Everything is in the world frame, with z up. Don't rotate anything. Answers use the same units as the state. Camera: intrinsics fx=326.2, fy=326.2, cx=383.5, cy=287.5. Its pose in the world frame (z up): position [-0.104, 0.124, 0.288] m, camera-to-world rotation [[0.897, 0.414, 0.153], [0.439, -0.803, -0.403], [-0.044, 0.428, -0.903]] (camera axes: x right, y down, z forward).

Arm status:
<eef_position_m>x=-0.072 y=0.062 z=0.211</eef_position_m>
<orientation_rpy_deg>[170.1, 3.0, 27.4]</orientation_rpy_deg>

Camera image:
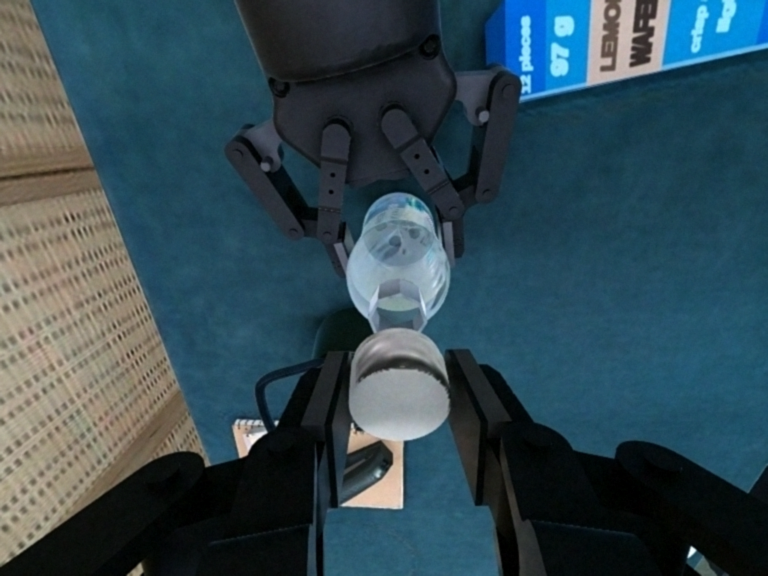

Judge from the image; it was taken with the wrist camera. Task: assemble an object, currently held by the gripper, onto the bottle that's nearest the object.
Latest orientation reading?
[170.1, 3.0, 27.4]

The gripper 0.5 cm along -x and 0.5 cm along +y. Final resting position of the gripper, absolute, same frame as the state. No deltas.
x=-0.077 y=0.067 z=0.211

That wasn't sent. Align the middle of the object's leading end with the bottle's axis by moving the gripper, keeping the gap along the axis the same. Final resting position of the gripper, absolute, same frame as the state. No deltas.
x=-0.071 y=0.061 z=0.211
